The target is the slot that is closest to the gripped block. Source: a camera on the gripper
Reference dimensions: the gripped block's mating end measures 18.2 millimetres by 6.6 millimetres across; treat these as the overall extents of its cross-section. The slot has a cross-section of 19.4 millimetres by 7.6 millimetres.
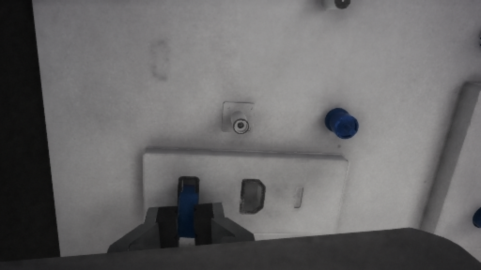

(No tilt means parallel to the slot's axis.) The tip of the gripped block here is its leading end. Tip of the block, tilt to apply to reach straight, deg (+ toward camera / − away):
-5°
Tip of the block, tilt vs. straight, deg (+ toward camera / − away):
5°
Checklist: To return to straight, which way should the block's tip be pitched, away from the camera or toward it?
The tip should be pitched 5° away from the camera.
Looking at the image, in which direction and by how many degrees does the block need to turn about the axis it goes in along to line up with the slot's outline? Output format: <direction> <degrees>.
counterclockwise 5
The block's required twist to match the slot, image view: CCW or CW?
CCW
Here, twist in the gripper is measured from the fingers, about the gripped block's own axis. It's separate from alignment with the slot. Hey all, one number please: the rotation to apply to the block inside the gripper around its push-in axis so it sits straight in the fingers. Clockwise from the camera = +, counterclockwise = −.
-9°
